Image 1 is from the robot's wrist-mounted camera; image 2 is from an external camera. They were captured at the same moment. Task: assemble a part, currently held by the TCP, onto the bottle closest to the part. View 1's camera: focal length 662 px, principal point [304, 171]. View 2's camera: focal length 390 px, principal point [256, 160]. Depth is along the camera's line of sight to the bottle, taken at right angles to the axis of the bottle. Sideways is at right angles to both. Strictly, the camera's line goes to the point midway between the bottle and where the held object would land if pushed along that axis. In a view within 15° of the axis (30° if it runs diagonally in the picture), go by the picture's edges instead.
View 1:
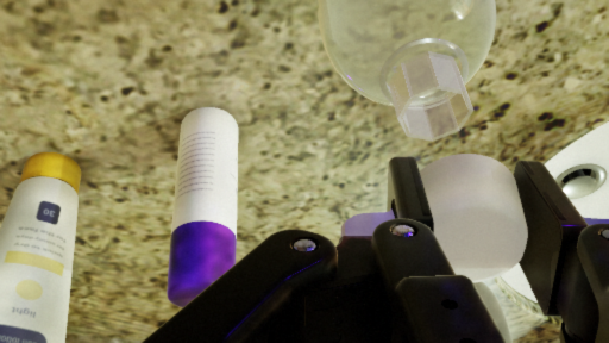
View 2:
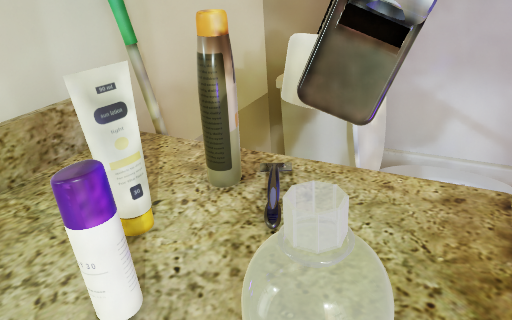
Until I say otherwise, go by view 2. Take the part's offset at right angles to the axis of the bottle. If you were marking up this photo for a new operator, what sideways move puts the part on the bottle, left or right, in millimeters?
Left, 3.1 mm
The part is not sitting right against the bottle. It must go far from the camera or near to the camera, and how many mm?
Near to the camera, by 1.1 mm.
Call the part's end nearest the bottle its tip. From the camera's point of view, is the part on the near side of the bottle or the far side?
The far side.
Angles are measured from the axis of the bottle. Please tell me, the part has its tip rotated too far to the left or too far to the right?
Too far to the left.
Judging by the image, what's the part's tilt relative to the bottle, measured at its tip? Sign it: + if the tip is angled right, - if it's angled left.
-8°
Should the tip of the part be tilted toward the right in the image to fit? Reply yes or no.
yes
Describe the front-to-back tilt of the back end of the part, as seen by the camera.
Leaning away from the camera
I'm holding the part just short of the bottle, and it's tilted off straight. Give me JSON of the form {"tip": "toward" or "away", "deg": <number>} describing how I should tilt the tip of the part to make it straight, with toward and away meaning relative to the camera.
{"tip": "away", "deg": 8}
